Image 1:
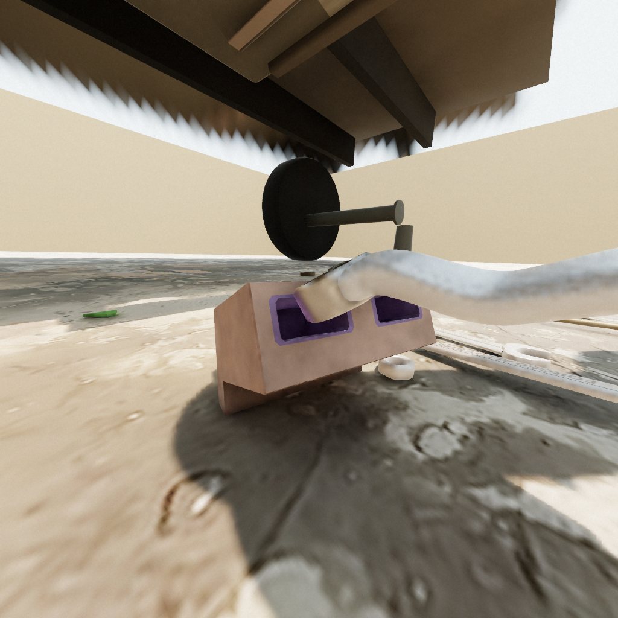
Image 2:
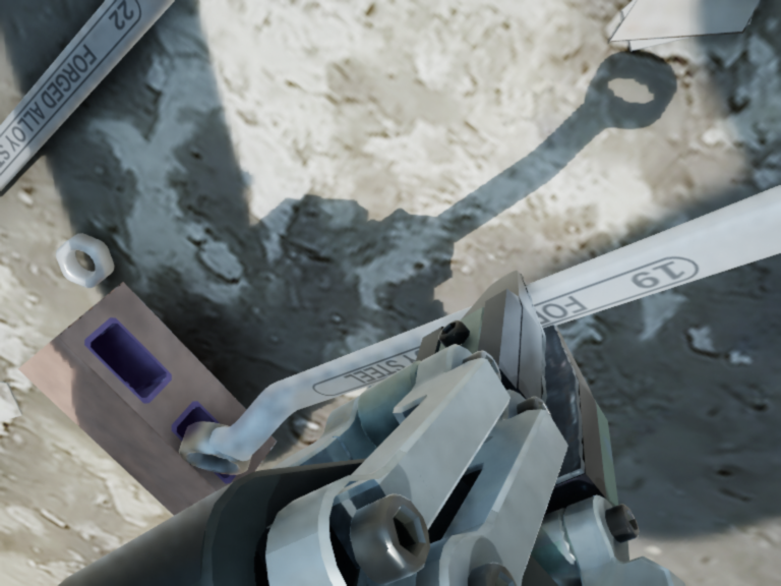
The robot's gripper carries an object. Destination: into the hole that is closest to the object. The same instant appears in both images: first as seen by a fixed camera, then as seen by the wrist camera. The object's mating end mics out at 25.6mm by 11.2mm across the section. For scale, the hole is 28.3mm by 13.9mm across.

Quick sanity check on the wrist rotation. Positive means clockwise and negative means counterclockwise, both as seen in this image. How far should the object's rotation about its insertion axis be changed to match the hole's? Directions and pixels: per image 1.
22°
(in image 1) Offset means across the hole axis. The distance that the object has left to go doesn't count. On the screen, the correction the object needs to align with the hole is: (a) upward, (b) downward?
(b) downward
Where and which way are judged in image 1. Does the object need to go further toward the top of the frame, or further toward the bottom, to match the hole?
Further toward the bottom
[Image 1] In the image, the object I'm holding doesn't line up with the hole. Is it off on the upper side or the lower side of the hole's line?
upper
